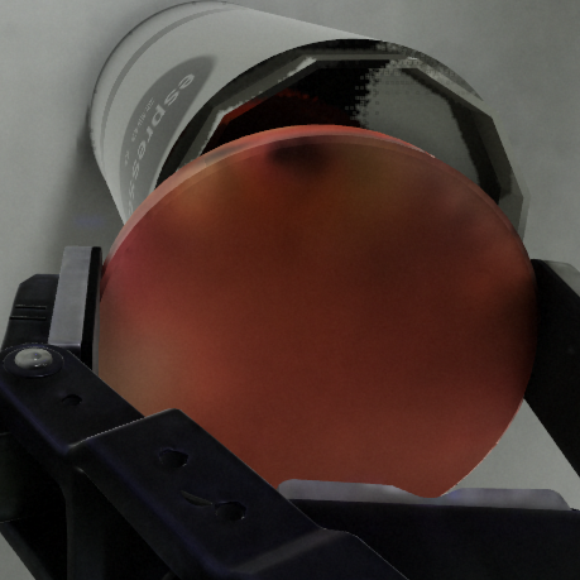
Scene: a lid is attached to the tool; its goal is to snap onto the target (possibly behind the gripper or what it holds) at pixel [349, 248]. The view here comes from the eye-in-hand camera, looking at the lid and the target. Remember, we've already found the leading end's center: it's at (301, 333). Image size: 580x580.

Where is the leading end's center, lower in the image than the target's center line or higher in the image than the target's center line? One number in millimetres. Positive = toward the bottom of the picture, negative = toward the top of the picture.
13.4
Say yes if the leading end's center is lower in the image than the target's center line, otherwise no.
yes
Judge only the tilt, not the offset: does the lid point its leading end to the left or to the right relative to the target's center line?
right
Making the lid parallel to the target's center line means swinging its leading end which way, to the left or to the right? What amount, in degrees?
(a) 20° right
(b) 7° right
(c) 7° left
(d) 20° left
c
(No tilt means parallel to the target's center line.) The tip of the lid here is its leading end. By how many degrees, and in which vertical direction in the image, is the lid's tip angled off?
2° up
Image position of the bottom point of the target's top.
(334, 414)
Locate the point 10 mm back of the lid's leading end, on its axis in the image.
(312, 359)
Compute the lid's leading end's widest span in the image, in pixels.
430
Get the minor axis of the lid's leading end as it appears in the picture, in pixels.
376
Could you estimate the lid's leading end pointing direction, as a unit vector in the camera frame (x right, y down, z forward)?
[-0.01, -0.39, 0.92]
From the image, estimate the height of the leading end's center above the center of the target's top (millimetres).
6.9
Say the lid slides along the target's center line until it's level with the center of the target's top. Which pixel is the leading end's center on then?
(289, 319)
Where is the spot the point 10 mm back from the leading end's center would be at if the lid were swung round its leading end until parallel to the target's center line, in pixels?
(319, 357)
